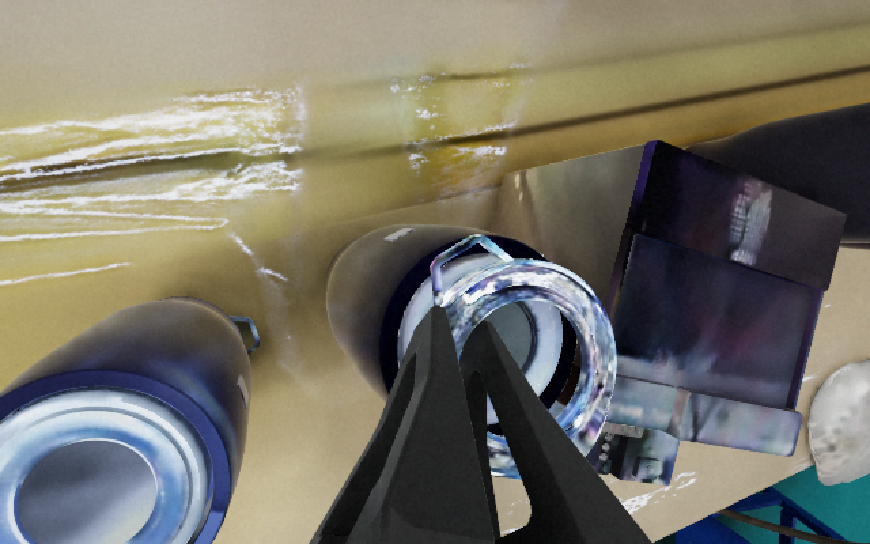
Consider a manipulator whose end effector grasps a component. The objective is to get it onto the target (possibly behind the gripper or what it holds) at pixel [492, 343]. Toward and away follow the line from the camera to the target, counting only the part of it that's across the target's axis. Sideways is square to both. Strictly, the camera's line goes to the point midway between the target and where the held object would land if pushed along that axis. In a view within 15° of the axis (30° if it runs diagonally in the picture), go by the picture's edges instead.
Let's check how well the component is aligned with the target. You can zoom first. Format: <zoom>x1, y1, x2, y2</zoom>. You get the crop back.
<zoom>370, 174, 740, 544</zoom>
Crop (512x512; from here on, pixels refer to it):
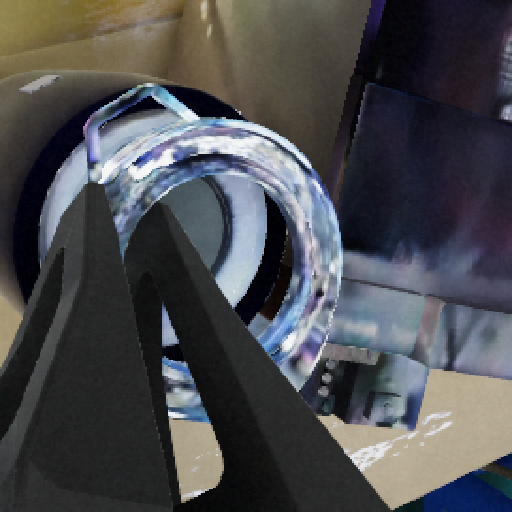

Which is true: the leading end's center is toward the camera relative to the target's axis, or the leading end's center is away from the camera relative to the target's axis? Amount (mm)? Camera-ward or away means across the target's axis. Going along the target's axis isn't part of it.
5.2 mm away

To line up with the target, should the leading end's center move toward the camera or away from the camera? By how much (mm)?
5.2 mm toward

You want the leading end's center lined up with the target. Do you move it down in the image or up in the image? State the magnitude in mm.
2.6 mm up

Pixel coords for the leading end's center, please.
(197, 260)

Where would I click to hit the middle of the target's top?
(170, 234)

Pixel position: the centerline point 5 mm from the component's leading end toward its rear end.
(207, 266)

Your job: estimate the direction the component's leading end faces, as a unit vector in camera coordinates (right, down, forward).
[-0.30, -0.10, 0.95]

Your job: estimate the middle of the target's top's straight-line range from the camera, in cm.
17.9 cm

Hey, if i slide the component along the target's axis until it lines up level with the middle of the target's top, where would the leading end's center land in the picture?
(182, 252)

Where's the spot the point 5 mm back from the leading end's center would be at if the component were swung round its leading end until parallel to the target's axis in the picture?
(207, 265)
